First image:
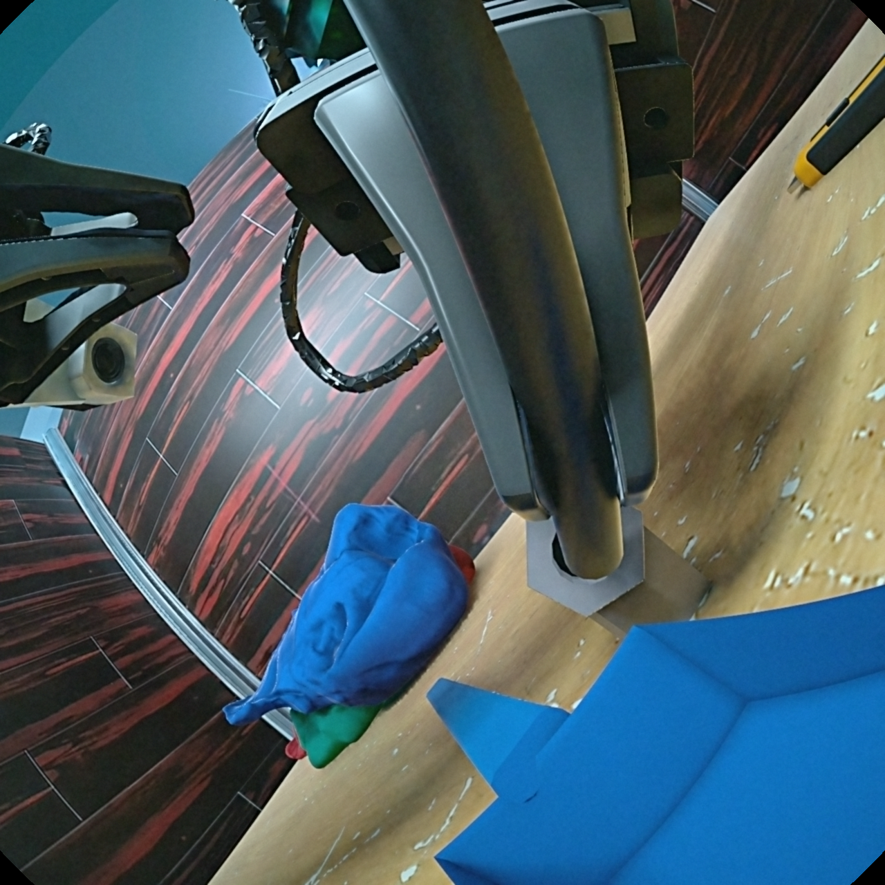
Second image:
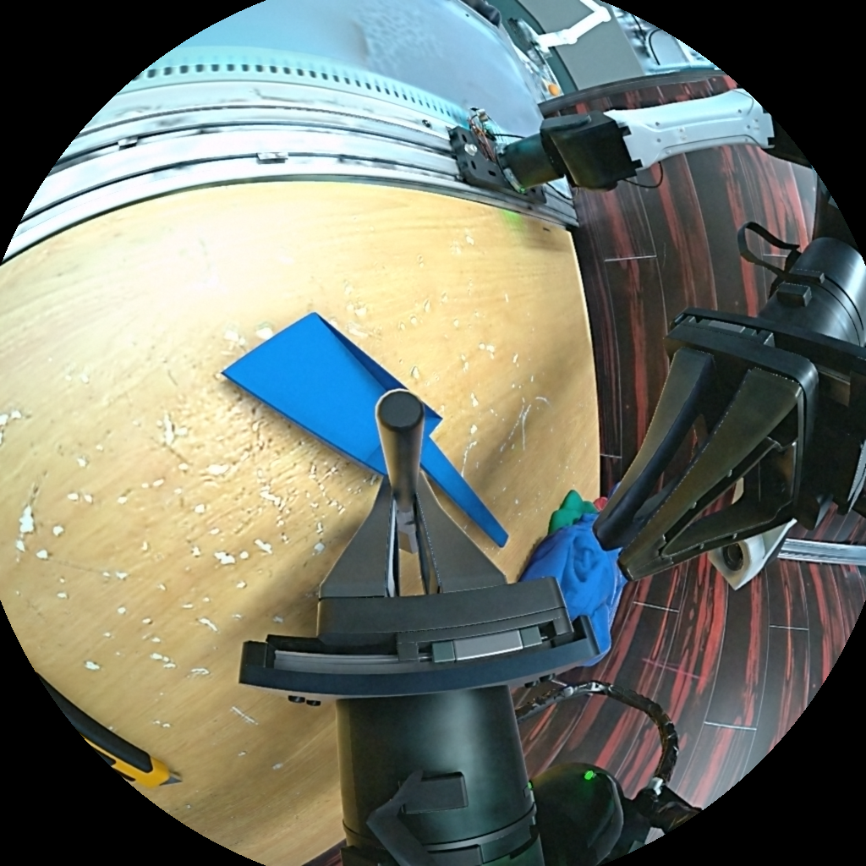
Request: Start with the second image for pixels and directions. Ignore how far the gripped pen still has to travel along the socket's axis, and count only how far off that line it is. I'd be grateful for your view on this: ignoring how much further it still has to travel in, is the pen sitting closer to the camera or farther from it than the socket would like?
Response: farther
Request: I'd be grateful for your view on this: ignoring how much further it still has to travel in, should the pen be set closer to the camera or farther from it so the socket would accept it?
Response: closer
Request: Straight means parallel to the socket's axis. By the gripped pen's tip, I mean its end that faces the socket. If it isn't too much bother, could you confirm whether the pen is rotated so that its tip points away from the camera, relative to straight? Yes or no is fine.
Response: Yes
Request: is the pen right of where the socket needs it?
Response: no
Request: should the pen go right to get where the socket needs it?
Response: yes
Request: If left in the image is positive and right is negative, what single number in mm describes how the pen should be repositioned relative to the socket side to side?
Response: -0.8 mm
